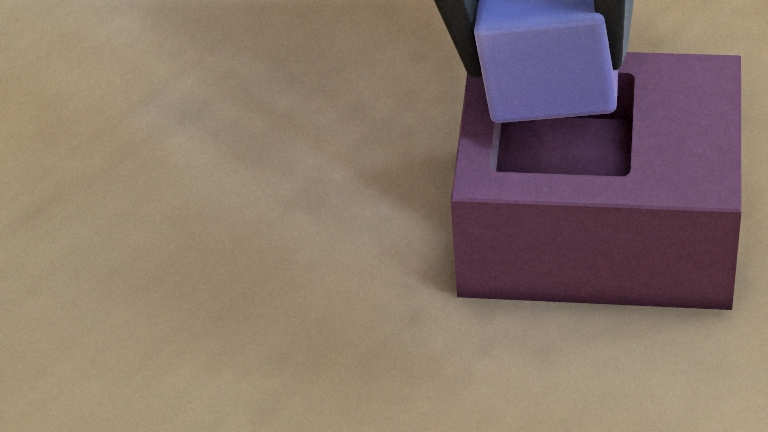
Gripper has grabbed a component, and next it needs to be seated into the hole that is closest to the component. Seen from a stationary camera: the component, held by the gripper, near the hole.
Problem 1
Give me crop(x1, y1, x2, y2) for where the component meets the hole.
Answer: crop(380, 0, 670, 290)
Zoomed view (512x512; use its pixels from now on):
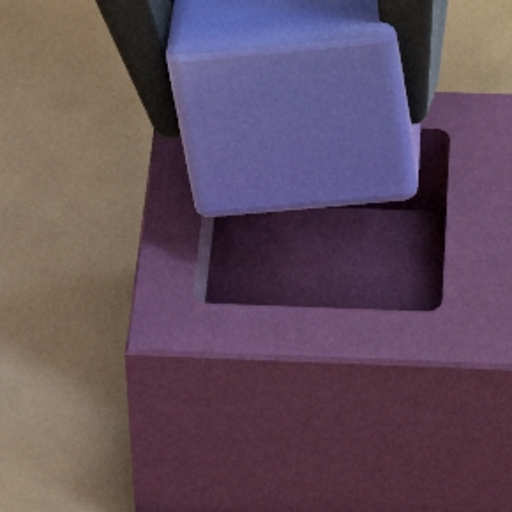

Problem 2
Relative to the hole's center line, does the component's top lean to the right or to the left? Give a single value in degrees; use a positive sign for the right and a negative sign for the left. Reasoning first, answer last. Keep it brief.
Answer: Lower end at (312, 146)
20 mm back along its center line: (291, 16)
If it were straight, that would be at (311, 32)
The difference has a component of 20.5 px to the left
At about 7.94 px/mm, that's 20.5 / 7.94 = 2.6 mm
Its top leans asin(2.6 / 20) = 7° that way, so its lower end points to the right
Answer: -7

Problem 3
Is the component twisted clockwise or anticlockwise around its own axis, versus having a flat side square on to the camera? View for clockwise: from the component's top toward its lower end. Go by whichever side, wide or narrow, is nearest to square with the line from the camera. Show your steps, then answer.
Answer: Across its lower end, its midline runs from (204, 156) to (421, 136)
Square to the camera, that would run from (204, 164) to (421, 128)
So it's rolled about 8° clockwise
Answer: clockwise

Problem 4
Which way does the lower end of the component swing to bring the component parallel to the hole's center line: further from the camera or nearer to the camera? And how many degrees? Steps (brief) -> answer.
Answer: If it were straight, the component would be seen about 46° from end-on
It's seen about 56° from end-on
Its top leans 56 - 46 = 10° further from the camera, so its lower end points nearer to the camera
Answer: further, 10°

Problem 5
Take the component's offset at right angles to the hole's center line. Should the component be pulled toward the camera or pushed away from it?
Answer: pulled

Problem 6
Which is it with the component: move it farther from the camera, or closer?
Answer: Move it closer to the camera, 4.3 mm.
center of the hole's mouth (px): (323, 214)
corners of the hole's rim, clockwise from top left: (212, 121), (450, 128), (441, 312), (192, 302)
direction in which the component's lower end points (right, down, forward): [0.19, 0.78, 0.59]

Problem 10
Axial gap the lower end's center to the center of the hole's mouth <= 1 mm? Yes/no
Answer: no
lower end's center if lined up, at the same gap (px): (323, 169)
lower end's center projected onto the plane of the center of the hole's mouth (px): (312, 190)
